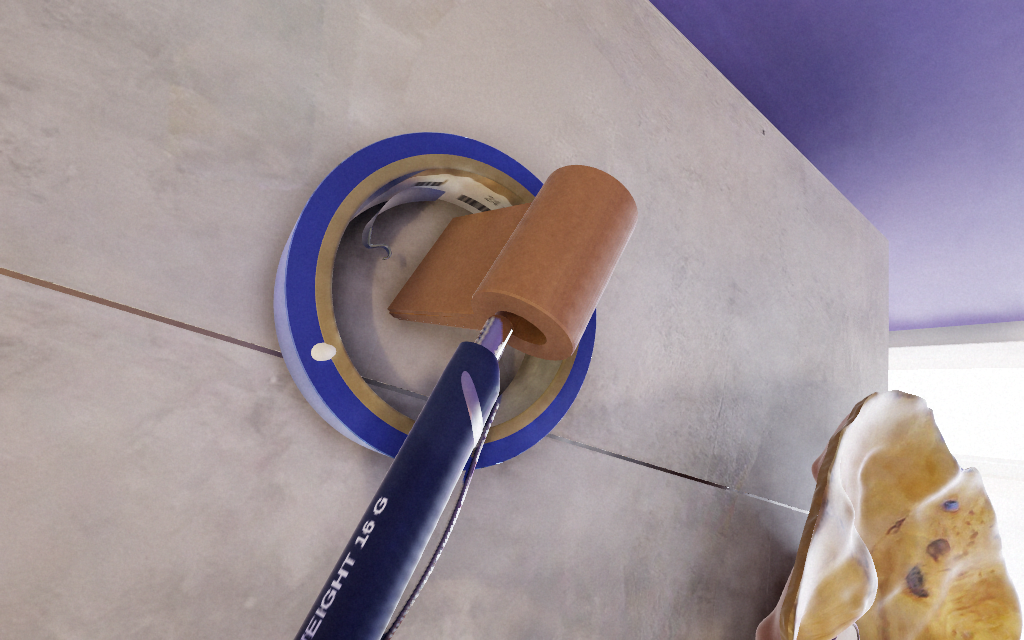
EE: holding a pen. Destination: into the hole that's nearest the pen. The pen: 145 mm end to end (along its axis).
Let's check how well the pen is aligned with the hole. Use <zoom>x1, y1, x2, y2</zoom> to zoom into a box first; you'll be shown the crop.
<zoom>360, 220, 610, 470</zoom>
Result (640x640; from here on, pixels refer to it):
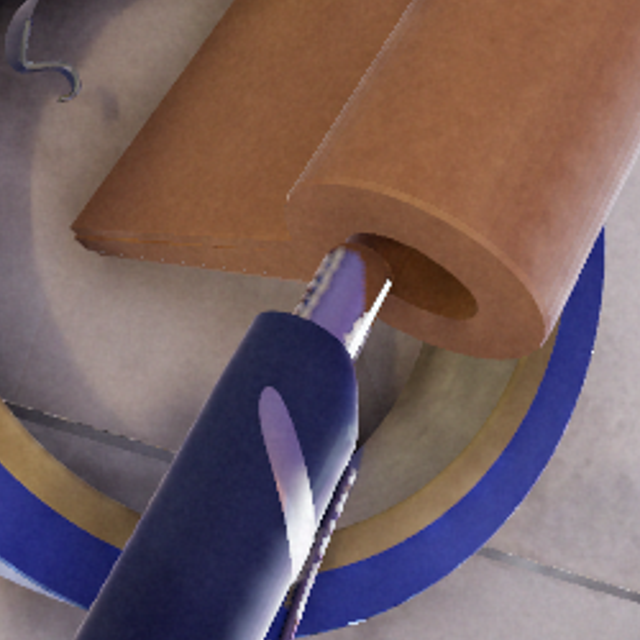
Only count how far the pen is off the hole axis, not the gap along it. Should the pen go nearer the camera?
No
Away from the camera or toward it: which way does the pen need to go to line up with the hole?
away
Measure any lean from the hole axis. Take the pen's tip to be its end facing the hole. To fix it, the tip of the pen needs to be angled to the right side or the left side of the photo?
It needs to be angled to the right side.
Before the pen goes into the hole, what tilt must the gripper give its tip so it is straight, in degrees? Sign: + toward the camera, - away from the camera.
+7°
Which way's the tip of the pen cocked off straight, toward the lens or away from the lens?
Away
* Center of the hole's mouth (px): x=411, y=277
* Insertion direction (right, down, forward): [0.46, -0.79, 0.41]
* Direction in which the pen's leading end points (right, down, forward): [0.39, -0.76, 0.52]
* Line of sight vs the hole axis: 66°
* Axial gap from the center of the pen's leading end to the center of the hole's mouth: 2.0 mm
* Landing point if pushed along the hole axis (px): x=376, y=240
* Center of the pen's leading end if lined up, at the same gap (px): x=401, y=295
